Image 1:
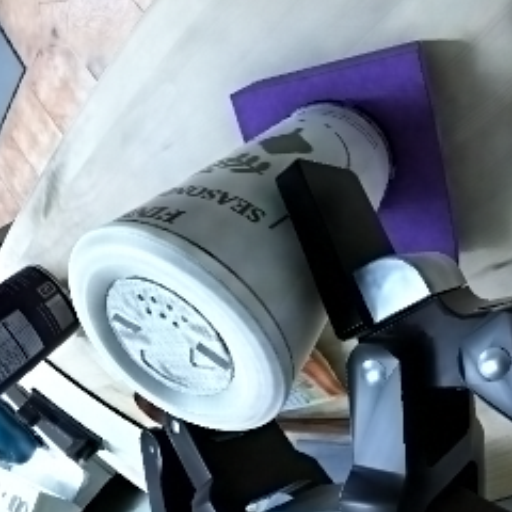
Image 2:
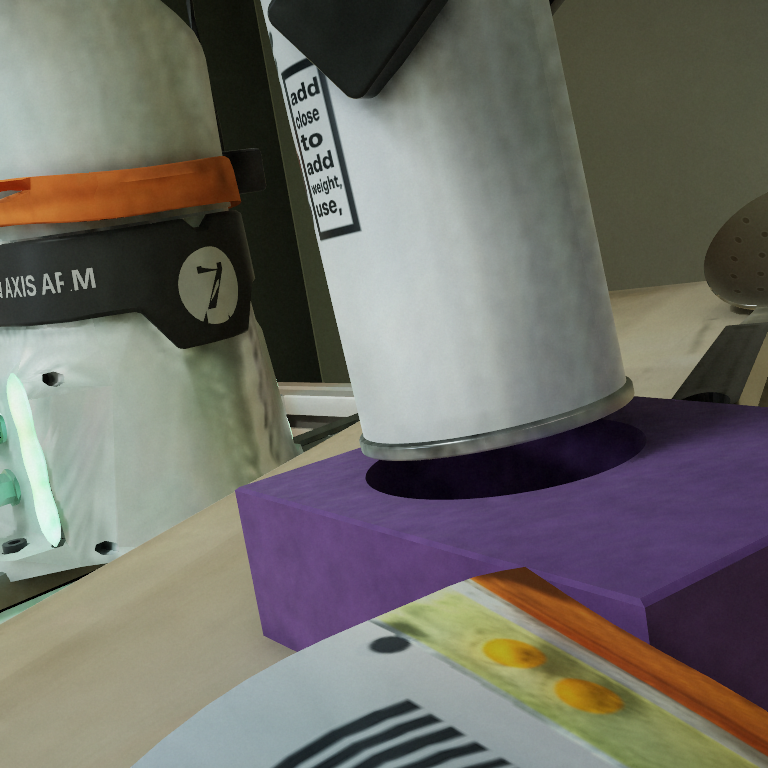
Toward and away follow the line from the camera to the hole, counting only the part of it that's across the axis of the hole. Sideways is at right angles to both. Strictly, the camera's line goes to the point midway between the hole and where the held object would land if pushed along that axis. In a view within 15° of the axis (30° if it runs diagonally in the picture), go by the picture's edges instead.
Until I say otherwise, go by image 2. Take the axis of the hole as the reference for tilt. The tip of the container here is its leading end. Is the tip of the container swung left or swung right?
It's swung right.
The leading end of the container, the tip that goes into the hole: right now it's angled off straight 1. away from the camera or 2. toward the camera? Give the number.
2
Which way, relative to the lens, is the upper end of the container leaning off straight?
Away from the lens
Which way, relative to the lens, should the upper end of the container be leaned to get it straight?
Toward the lens
